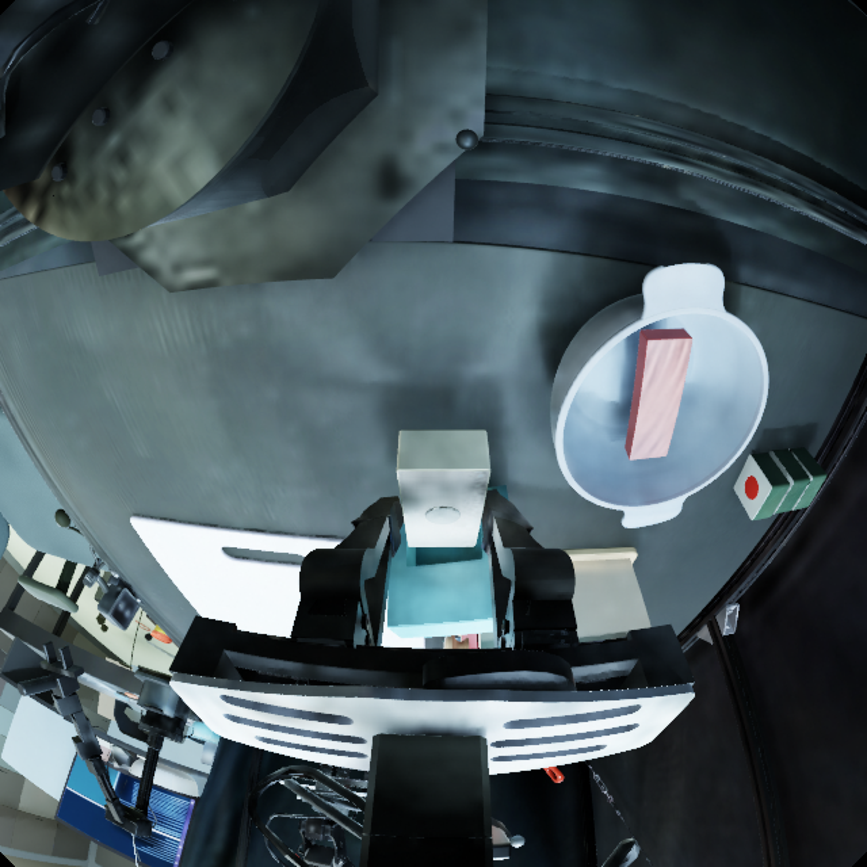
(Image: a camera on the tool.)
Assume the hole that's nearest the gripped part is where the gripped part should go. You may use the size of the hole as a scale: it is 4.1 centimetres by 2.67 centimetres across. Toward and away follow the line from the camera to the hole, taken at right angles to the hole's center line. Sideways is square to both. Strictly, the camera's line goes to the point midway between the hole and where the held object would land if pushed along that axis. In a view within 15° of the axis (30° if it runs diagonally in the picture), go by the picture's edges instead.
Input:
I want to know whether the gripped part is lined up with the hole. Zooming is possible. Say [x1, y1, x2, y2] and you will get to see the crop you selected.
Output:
[330, 400, 510, 580]
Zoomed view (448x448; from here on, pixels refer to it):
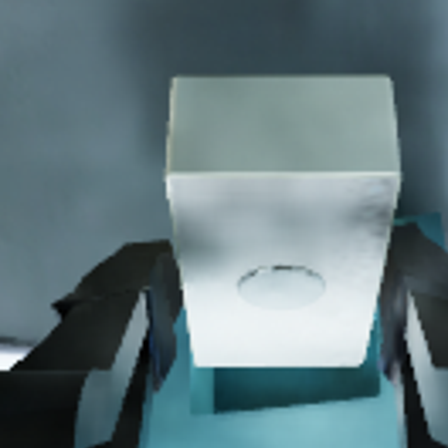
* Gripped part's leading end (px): [278, 323]
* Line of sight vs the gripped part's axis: 27.5°
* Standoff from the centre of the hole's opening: 7 mm
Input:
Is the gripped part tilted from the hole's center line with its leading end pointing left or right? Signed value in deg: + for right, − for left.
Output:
-11.4
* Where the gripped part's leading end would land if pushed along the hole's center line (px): [284, 337]
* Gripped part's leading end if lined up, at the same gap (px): [276, 338]
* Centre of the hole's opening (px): [282, 351]
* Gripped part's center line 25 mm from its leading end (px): [280, 264]
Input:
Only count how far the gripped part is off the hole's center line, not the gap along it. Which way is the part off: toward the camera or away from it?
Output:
Away from the camera, 3 mm.
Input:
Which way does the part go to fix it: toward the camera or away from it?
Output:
Toward the camera, 3 mm.
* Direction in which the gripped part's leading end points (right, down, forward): [0.00, 0.65, 0.76]
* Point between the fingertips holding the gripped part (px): [279, 249]
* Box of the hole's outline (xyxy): [189, 286, 381, 416]
